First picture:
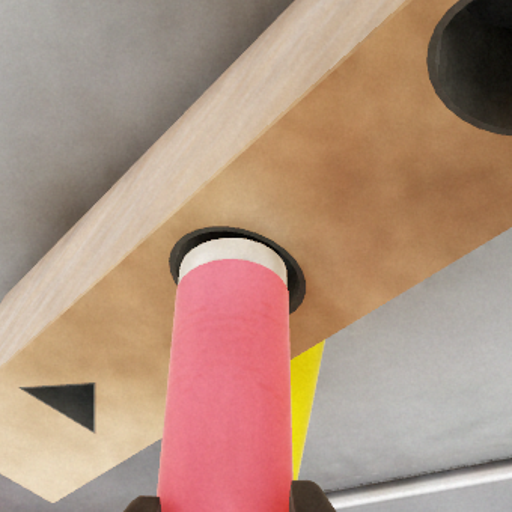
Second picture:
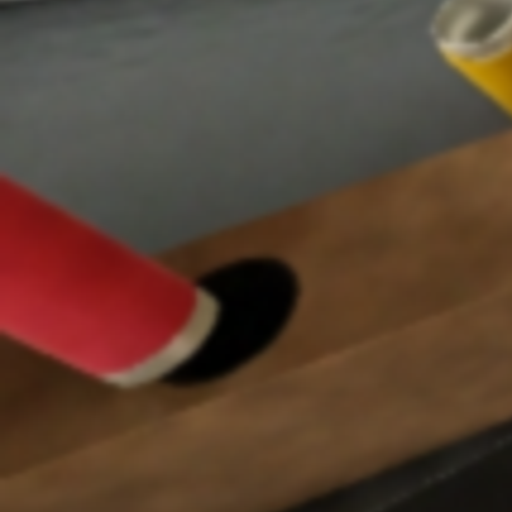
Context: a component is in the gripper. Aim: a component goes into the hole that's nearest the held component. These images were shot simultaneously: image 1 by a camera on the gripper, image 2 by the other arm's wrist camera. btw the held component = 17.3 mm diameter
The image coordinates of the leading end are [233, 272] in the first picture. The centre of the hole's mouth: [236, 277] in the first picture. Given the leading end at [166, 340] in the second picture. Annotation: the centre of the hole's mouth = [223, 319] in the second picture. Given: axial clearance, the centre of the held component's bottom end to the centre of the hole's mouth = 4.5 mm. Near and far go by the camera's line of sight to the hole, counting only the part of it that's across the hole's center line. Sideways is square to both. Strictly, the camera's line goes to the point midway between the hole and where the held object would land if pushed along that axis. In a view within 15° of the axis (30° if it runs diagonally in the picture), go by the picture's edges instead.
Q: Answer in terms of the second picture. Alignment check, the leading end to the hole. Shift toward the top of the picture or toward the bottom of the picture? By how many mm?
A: up, 6.2 mm

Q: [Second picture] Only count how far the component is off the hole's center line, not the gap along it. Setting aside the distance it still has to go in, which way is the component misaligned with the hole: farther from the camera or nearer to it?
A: Farther

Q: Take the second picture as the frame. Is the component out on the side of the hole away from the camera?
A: Yes

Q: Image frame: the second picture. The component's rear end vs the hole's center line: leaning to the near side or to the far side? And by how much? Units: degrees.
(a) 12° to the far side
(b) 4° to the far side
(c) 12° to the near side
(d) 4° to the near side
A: a

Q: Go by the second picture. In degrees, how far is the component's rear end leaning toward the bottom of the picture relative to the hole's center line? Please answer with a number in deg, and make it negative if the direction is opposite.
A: -2

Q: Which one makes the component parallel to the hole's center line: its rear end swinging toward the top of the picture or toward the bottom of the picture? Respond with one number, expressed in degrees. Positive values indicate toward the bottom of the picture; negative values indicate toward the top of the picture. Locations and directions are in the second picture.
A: 2
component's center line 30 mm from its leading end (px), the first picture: [227, 444]
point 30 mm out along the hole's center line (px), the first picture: [187, 432]
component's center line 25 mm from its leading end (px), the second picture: [33, 269]
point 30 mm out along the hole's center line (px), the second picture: [88, 251]
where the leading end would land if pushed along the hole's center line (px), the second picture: [185, 349]
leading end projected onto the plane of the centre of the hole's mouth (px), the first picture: [239, 251]

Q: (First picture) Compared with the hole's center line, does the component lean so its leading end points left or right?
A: left
